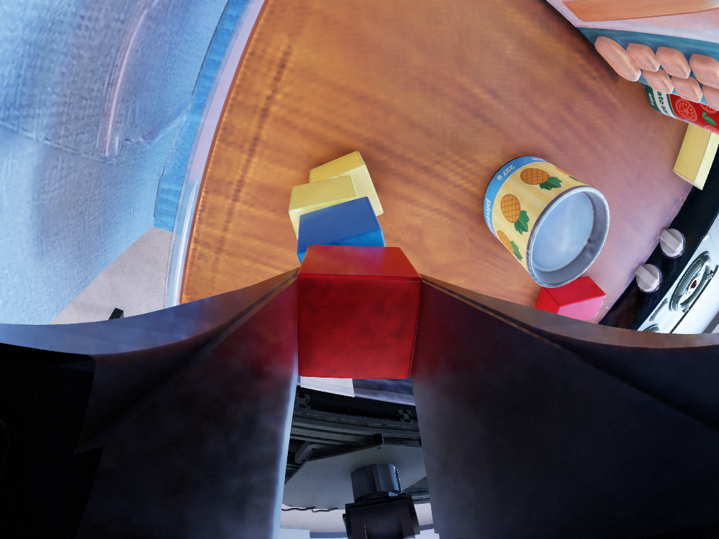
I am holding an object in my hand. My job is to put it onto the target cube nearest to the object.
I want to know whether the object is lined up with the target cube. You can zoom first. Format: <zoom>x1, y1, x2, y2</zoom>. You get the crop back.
<zoom>210, 210, 420, 420</zoom>
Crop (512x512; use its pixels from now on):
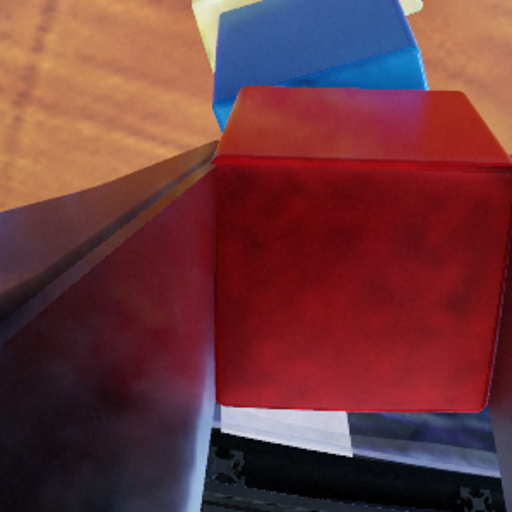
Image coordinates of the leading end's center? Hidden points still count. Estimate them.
(348, 192)
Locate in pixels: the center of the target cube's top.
(340, 161)
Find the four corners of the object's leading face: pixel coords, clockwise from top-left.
(238, 81), (469, 90), (449, 289), (239, 284)
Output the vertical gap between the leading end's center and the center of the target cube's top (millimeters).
7.0 mm
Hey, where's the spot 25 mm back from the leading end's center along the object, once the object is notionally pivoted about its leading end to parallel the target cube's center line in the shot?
(375, 331)
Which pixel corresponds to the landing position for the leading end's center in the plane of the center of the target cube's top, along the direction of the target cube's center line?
(343, 162)
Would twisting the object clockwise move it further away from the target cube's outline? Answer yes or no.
Yes
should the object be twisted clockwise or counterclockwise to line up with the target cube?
counterclockwise
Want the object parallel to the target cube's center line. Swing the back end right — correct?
yes
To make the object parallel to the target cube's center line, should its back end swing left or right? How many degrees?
right, 1.7°
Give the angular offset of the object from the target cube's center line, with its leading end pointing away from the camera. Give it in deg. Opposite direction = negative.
16.6
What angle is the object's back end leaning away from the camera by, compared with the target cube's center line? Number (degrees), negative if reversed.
-16.6
